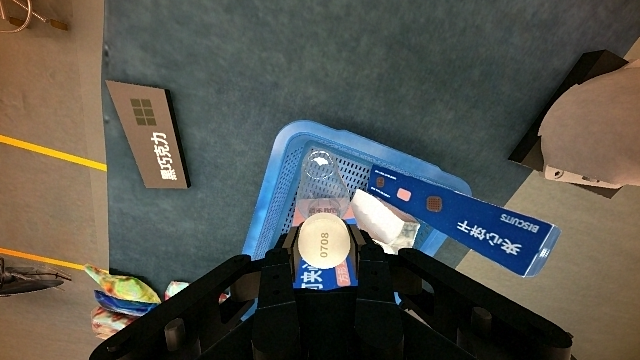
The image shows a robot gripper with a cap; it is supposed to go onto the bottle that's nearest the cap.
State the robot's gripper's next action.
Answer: Swing the cap's back end 13° away from the camera, pivoting on its leading end. Move the cap 2.1 mm right and 9.8 mm away from the camera. Then guide it straight on.
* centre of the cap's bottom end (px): x=323, y=234
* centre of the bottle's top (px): x=324, y=218
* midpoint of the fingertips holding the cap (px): x=323, y=240
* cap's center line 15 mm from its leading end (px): x=324, y=244
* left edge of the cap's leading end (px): x=300, y=236
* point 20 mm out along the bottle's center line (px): x=326, y=231
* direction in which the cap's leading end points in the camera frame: [0.00, -0.16, 0.99]
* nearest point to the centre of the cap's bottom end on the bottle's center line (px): x=327, y=244
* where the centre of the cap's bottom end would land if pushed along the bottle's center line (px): x=322, y=209
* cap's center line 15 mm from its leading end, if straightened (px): x=324, y=248
